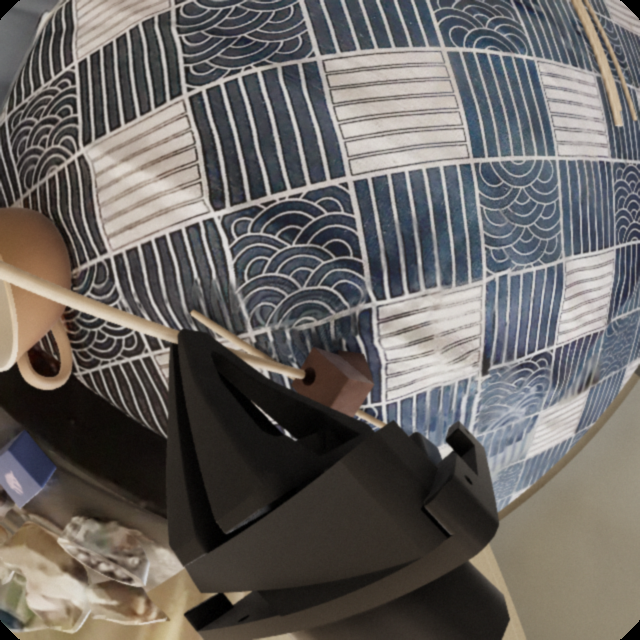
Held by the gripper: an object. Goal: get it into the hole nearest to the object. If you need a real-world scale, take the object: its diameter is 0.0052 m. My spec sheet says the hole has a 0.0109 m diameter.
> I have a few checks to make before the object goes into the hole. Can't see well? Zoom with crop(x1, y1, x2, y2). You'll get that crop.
crop(240, 330, 340, 430)
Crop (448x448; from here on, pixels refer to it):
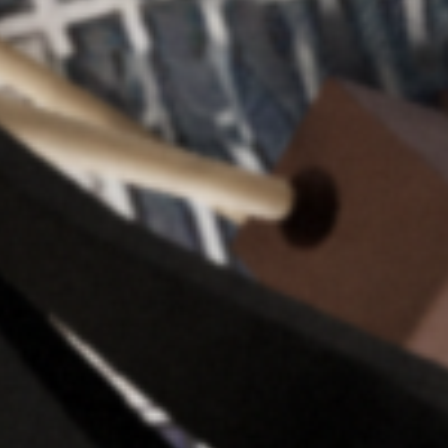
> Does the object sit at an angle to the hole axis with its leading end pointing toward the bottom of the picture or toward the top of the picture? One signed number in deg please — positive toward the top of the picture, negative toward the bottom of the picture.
-1
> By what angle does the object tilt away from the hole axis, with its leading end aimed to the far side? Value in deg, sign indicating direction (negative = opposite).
+7
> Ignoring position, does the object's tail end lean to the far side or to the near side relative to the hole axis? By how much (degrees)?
Near side, 7°
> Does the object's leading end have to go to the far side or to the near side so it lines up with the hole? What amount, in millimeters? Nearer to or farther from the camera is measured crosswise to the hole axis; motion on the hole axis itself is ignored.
Near side, 3 mm
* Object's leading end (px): (279, 199)
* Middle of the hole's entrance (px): (308, 208)
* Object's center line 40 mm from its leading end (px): (40, 132)
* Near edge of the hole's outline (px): (338, 215)
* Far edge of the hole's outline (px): (279, 201)
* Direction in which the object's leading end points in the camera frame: [0.58, 0.31, 0.75]
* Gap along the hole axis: 2 mm
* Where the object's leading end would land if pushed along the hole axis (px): (293, 203)
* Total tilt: 8°
